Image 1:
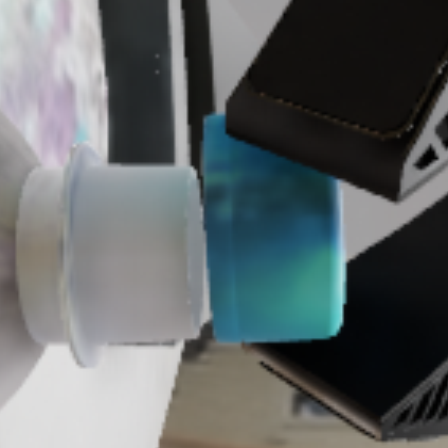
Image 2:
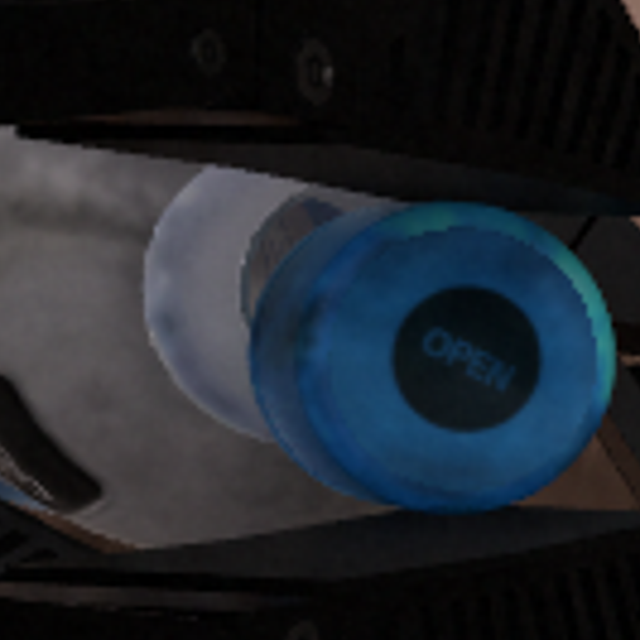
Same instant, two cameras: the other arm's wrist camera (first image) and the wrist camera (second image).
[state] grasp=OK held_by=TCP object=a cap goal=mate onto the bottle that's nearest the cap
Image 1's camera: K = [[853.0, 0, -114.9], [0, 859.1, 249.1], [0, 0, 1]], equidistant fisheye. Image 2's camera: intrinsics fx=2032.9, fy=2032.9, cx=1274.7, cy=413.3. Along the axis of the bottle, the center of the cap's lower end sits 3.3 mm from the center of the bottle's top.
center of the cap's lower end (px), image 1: (214, 228)
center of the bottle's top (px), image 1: (196, 252)
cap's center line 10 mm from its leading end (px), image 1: (286, 225)
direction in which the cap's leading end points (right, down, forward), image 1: [-0.89, 0.04, 0.45]
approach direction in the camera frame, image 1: [-0.89, 0.02, 0.45]
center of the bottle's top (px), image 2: (363, 292)
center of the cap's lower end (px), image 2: (410, 354)
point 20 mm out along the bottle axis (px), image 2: (430, 290)
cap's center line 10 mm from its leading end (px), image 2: (443, 357)
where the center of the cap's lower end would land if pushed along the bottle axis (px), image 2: (400, 354)
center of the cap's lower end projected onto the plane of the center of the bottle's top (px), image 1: (191, 229)

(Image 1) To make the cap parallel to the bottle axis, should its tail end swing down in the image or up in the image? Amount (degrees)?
down, 1°

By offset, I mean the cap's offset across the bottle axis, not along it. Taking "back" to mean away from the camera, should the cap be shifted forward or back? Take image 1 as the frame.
back

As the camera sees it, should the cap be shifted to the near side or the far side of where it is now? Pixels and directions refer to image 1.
the far side

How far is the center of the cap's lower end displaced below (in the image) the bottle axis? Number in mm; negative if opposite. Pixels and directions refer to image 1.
-3.2

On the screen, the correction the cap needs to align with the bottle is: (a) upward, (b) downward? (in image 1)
(b) downward

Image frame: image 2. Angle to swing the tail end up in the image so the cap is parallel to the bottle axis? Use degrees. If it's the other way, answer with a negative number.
1
